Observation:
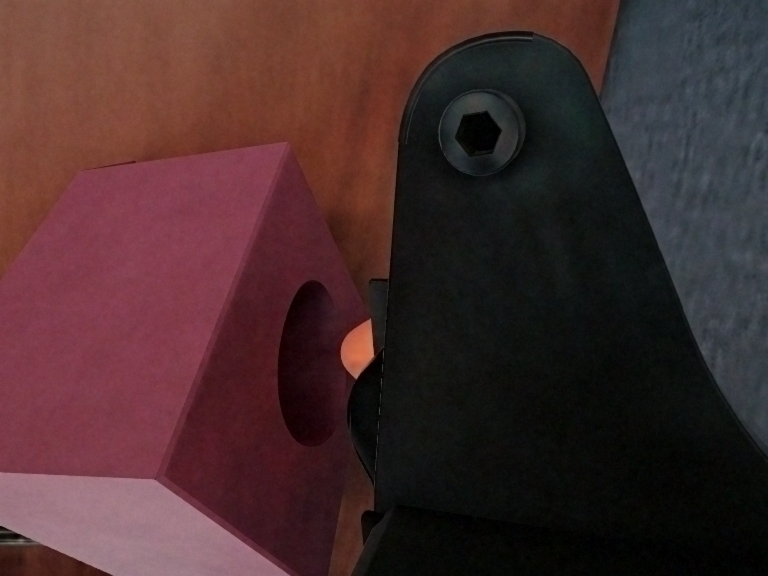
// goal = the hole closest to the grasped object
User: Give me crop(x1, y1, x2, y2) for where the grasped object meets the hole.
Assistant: crop(140, 150, 480, 490)
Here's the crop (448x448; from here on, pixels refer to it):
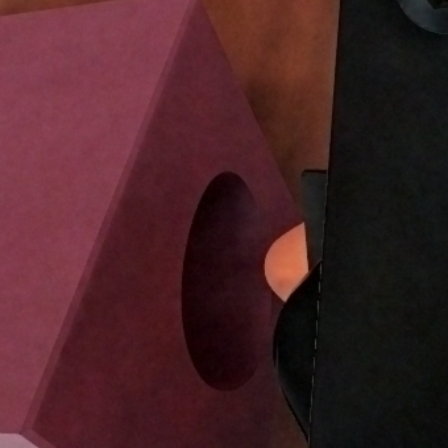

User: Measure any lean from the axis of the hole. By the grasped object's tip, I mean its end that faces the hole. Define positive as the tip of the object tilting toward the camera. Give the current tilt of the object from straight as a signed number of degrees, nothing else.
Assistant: -5

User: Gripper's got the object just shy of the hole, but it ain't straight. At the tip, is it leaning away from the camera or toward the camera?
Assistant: Away

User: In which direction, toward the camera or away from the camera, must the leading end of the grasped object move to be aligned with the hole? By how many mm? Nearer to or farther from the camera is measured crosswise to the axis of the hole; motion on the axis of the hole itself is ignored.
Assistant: 1.7 mm away

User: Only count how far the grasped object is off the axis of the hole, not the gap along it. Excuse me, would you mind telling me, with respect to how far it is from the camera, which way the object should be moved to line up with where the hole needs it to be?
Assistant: Farther from the camera

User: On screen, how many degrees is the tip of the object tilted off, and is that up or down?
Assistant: 5°, up

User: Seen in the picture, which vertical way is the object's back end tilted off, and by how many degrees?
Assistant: Down, 5°
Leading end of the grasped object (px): (268, 264)
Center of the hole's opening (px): (232, 283)
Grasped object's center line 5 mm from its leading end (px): (297, 266)
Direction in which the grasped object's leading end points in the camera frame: [-0.93, -0.03, 0.38]
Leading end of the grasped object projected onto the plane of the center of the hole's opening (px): (228, 265)
